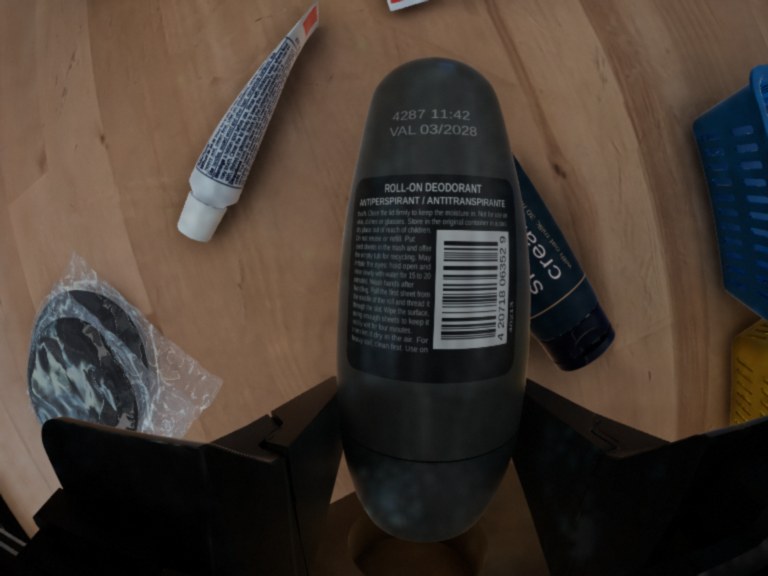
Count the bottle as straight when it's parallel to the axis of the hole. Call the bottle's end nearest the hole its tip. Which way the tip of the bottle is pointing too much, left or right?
It points too much to the right.
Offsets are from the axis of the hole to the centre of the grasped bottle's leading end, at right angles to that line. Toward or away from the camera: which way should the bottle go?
Away from the camera
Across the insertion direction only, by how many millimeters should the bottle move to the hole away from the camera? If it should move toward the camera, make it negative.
+3 mm
